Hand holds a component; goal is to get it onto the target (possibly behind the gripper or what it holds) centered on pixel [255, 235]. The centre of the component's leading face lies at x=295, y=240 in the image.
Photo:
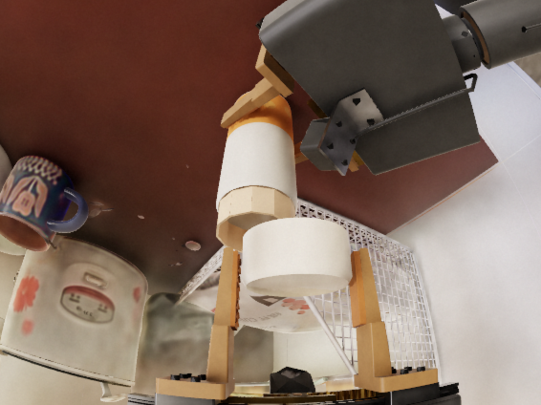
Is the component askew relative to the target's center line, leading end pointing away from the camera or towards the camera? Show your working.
Leading end at x=295, y=240
20 mm back along its center line: x=297, y=280
If it were straight, that would be at x=297, y=278
The difference has a component of 2.7 px away from the camera
At about 0.86 px/mm, that's 2.7 / 0.86 = 3.1 mm
Its back end leans asin(3.1 / 20) = 9° that way, so its leading end points towards the camera
Answer: towards
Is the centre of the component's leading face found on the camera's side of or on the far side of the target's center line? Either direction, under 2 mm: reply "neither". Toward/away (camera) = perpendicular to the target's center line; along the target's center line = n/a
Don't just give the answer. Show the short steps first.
Leading end at x=295, y=240, target at x=255, y=235
Gap along the axis ≈ 17.7 mm
Pushed straight on, it lands at x=294, y=211
Its miss has a component of 24.0 px towards the camera
Scale that way ≈ 1.01 px/mm
Offset = 24.0 / 1.01 = 23.8 mm
Answer: camera's side
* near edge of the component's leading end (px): x=300, y=217
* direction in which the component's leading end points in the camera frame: [-0.01, -0.92, 0.40]
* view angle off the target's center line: 58°
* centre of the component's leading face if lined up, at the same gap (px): x=254, y=262
